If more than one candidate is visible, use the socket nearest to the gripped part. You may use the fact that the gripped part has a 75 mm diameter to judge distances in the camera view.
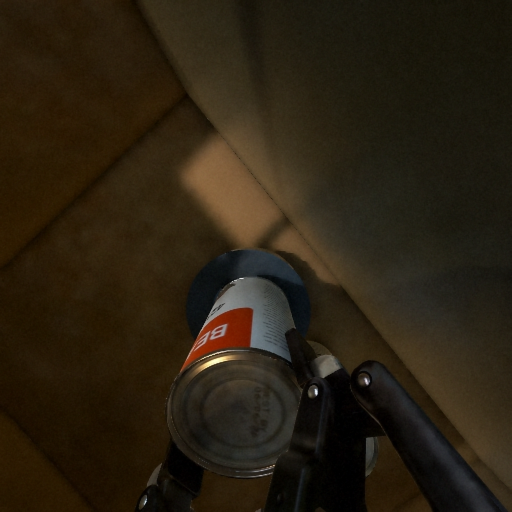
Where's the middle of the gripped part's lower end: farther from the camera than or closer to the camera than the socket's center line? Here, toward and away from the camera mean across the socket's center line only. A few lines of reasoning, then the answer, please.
Leading end at [251, 312], socket at [247, 312]
Gap along the axis ≈ 16.3 mm
Pushed straight in, it lands at [253, 307]
Its miss has a component of 6.3 px closer to the camera
Scale that way ≈ 0.91 px/mm
Offset = 6.3 / 0.91 = 6.9 mm
Answer: Closer
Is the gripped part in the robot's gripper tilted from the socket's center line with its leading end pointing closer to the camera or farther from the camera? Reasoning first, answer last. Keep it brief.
If it were straight, the gripped part would be seen about 20° from end-on
It's seen about 27° from end-on
Its rear end leans 27 - 20 = 7° farther from the camera, so its leading end points closer to the camera
Answer: Closer
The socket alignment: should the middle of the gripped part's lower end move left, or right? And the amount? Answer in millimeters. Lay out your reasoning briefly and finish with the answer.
Leading end at [251, 312], socket at [247, 312]
Gap along the axis ≈ 16.3 mm
Pushed straight in, it lands at [253, 307]
Its miss has a component of 4.5 px right
Scale that way ≈ 0.94 px/mm
Offset = 4.5 / 0.94 = 4.8 mm
Answer: Left, 4.8 mm
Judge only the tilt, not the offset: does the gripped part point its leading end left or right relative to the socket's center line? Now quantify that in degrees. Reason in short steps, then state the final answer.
Leading end at [251, 312]
50 mm back along its center line: [249, 342]
If it were straight, that would be at [246, 335]
The difference has a component of 3.9 px right
At about 1.32 px/mm, that's 3.9 / 1.32 = 3.0 mm
Its rear end leans asin(3.0 / 50) = 3° that way, so its leading end points left
Answer: Left, 3°
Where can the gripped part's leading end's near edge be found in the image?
[261, 277]
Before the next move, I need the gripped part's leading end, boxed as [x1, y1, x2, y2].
[213, 276, 290, 346]
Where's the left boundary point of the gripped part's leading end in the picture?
[214, 304]
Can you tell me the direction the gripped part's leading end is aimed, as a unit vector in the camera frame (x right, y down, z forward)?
[0.02, -0.20, 0.98]
